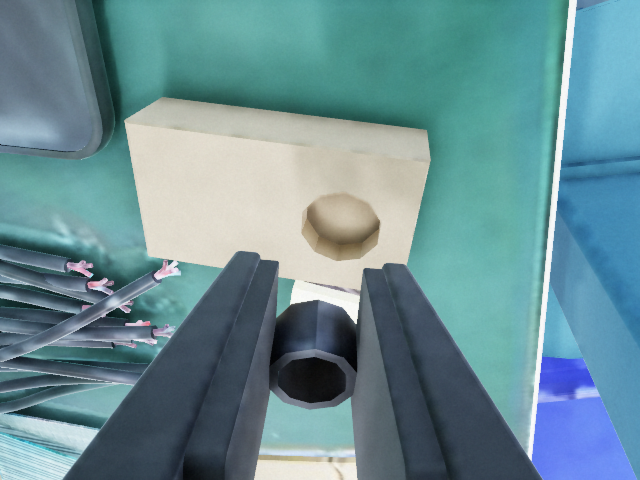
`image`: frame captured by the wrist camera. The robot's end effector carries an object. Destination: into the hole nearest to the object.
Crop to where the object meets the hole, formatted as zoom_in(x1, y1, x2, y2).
zoom_in(160, 100, 500, 440)
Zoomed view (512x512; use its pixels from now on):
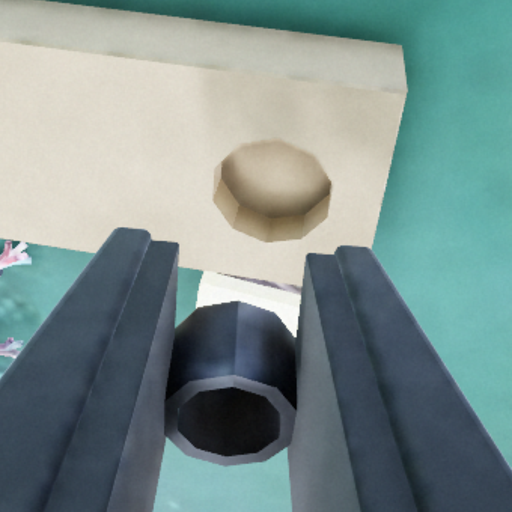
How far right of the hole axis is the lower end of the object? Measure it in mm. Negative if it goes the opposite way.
-0.2
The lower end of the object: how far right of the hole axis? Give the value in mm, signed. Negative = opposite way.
-0.2
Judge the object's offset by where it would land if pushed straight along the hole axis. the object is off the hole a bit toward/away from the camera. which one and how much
away, 7.2 mm
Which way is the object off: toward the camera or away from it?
Away from the camera, 7.2 mm.
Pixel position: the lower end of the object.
(233, 347)
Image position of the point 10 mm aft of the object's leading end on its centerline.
(229, 417)
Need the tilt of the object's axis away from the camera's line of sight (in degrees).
46 degrees
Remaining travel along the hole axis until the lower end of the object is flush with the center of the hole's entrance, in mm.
23.1 mm
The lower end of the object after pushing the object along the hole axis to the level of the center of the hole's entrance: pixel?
(260, 234)
